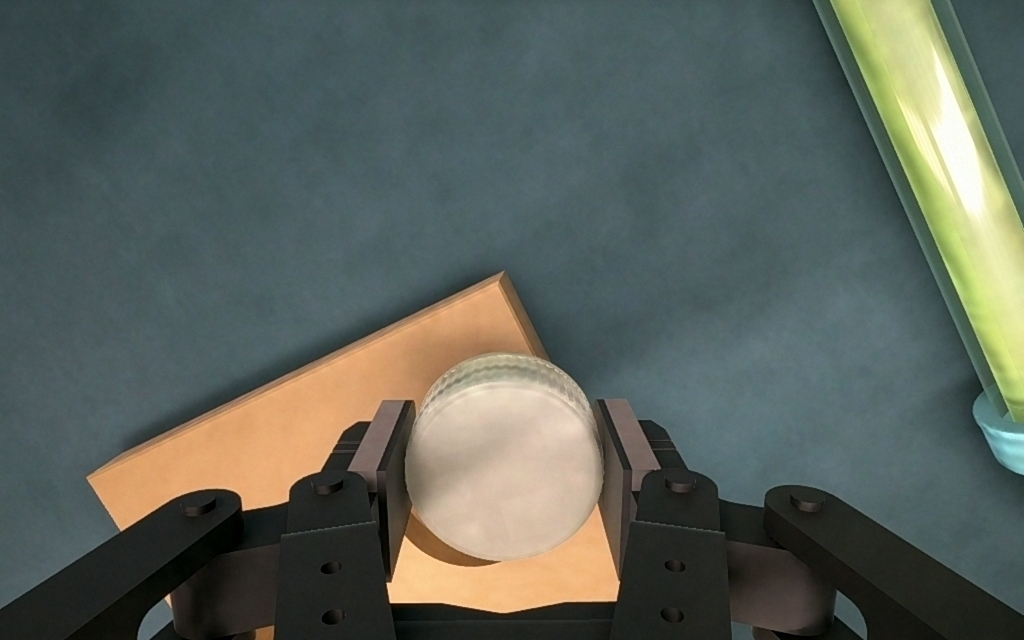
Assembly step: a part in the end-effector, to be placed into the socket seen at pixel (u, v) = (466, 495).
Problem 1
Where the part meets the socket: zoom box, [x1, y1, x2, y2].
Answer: [260, 0, 860, 600]
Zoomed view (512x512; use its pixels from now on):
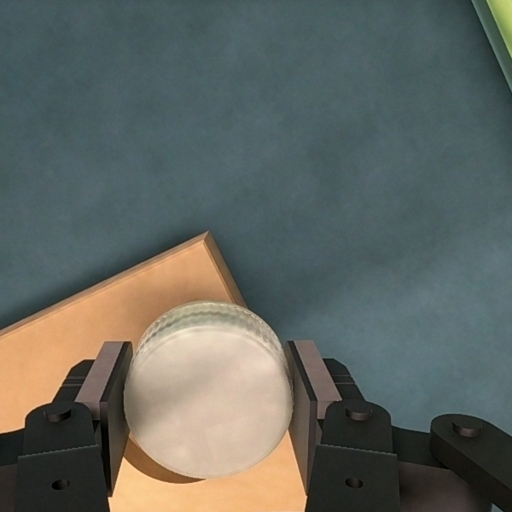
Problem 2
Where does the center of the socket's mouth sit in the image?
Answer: (176, 422)
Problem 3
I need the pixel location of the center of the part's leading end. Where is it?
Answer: (209, 374)
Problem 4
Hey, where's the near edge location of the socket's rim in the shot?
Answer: (193, 360)
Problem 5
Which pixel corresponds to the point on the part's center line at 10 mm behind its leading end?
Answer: (208, 389)
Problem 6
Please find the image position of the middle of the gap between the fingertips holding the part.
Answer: (208, 383)
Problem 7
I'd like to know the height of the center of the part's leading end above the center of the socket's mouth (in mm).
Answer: 24
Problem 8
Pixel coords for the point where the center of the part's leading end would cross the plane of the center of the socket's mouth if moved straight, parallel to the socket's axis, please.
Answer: (216, 342)
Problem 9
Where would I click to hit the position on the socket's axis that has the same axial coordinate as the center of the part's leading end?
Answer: (163, 463)
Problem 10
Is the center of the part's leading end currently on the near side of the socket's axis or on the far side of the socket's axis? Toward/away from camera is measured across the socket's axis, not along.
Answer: Near side
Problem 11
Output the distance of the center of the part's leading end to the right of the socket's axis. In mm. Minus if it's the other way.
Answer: 6
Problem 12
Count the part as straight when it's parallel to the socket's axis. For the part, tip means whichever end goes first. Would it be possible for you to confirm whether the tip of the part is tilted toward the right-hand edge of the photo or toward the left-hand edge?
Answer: It is tilted toward the left-hand edge.
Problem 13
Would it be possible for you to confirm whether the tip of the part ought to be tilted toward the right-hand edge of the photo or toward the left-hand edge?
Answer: It ought to be tilted toward the right-hand edge.
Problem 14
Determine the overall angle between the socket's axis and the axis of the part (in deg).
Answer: 4.6
